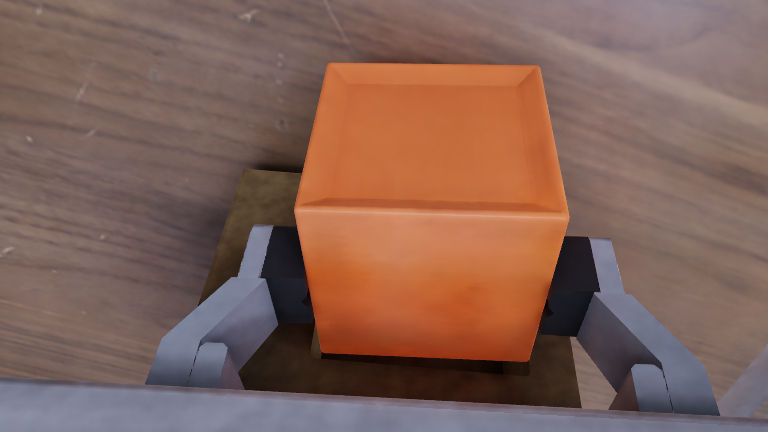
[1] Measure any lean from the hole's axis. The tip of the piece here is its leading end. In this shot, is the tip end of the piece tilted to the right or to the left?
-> It's tilted to the right.
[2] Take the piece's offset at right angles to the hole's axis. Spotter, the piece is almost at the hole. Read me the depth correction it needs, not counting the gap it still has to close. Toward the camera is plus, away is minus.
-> -3.0 mm
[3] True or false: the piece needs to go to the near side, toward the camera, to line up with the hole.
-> False
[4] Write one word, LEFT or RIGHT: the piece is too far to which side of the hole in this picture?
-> RIGHT
